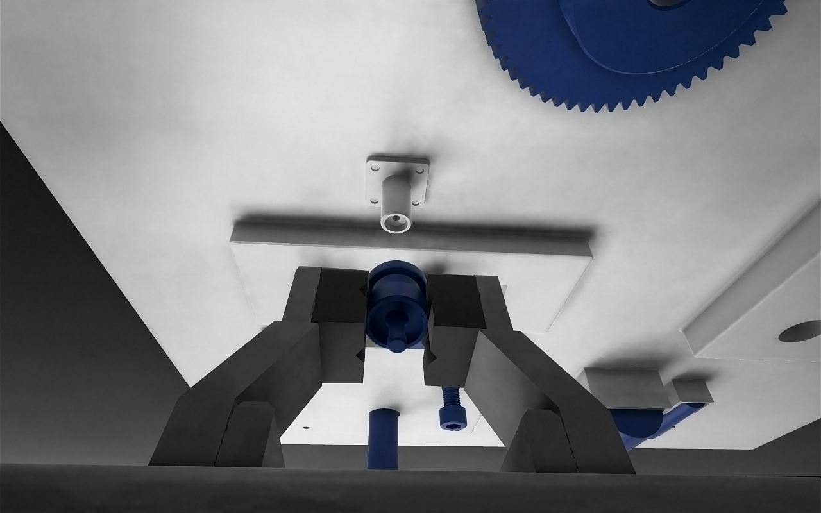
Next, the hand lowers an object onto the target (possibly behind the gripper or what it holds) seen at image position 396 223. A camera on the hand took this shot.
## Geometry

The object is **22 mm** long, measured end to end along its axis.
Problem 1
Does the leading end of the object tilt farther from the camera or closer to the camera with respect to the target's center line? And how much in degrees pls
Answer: farther, 24°
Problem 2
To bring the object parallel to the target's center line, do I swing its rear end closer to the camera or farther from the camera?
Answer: farther
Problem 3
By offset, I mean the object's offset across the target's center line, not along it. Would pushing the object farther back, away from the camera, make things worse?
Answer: No
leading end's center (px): [396, 287]
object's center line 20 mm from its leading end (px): [397, 339]
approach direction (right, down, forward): [-0.01, -0.77, 0.64]
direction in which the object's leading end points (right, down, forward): [-0.04, -0.44, 0.90]
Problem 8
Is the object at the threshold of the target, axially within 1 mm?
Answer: no
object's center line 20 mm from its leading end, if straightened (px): [395, 367]
